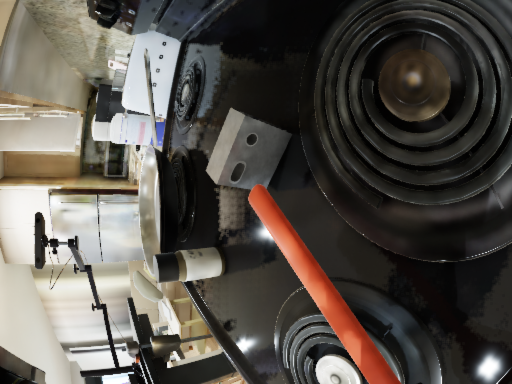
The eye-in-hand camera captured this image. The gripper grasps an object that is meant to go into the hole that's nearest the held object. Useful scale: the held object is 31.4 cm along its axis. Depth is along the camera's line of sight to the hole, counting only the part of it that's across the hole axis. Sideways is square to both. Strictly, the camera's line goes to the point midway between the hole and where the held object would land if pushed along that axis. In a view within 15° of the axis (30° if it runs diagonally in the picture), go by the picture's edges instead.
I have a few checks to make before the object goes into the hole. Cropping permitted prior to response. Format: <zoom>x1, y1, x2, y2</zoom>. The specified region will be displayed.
<zoom>210, 150, 320, 260</zoom>
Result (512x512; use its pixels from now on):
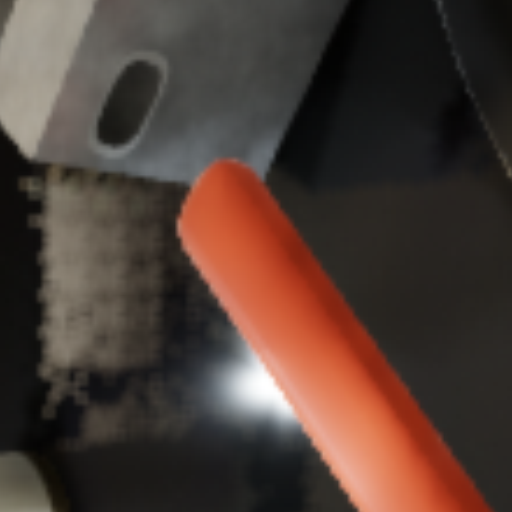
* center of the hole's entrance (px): (128, 104)
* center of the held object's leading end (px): (203, 186)
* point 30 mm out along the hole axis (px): (209, 185)
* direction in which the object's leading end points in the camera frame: [-0.42, -0.61, 0.67]
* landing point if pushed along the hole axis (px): (120, 102)

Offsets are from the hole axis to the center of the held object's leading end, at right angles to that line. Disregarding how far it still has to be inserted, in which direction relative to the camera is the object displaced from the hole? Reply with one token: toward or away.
toward

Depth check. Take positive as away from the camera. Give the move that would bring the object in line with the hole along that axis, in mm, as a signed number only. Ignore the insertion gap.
+1.7

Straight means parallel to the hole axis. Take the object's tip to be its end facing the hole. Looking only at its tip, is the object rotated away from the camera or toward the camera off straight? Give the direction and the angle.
Toward the camera, 2°

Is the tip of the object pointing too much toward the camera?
Yes

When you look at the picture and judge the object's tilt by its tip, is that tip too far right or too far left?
The tip is too far right.
